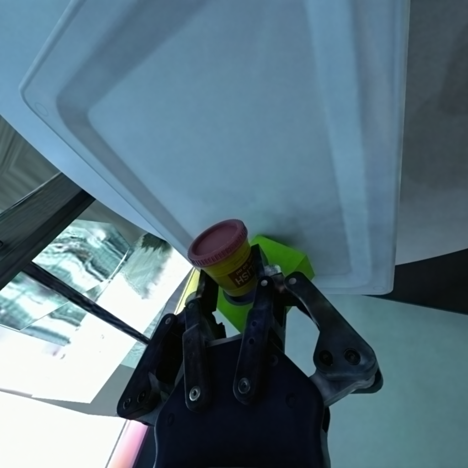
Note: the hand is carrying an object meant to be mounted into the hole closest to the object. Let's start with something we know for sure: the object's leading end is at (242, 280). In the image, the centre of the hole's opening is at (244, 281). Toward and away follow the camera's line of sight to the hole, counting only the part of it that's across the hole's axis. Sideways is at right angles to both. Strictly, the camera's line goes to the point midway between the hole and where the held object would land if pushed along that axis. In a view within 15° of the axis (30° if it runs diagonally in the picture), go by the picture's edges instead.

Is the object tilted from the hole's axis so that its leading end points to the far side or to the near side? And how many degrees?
11 degrees to the near side
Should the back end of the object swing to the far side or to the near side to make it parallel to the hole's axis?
near side
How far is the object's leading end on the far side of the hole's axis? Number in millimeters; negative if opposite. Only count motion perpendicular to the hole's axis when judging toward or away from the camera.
-11.4
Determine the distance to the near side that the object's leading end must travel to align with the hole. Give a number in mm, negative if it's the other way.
-11.4
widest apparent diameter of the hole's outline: 43 px
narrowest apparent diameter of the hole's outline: 33 px
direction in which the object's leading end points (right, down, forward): [0.46, 0.77, 0.44]
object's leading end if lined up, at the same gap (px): (236, 273)
